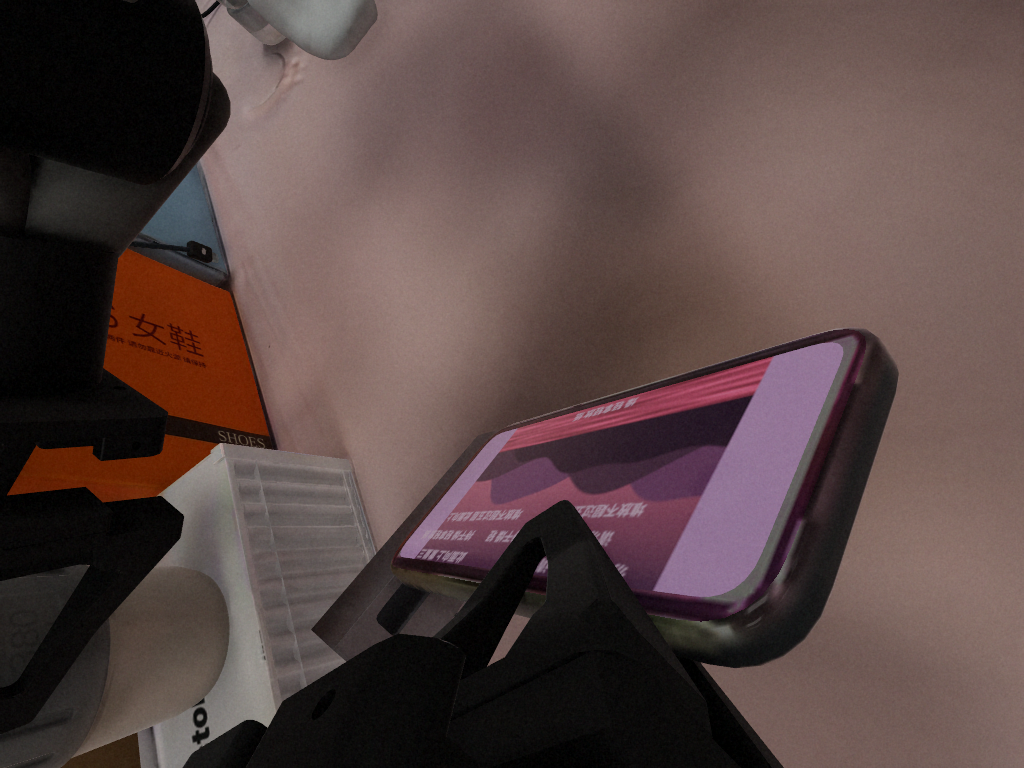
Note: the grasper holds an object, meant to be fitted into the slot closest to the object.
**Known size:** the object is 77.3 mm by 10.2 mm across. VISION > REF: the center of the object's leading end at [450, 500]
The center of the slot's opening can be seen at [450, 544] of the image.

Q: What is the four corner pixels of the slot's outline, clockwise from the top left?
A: [497, 464], [514, 483], [395, 638], [373, 618]
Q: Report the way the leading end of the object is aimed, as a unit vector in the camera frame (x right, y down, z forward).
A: [-0.51, 0.21, 0.84]
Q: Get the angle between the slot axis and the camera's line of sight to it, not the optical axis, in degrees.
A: 24°
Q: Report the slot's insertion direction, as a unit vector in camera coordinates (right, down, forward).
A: [-0.49, 0.19, 0.85]
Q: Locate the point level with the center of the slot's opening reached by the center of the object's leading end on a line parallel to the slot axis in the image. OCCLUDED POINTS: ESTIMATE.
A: [449, 500]
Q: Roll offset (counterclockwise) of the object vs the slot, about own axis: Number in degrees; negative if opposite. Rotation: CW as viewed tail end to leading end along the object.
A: 0
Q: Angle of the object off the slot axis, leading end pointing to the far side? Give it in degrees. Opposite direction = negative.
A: -1
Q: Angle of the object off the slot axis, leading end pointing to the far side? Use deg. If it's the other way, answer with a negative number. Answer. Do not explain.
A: -1
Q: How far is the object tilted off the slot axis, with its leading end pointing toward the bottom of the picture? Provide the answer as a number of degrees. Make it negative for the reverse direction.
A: 1
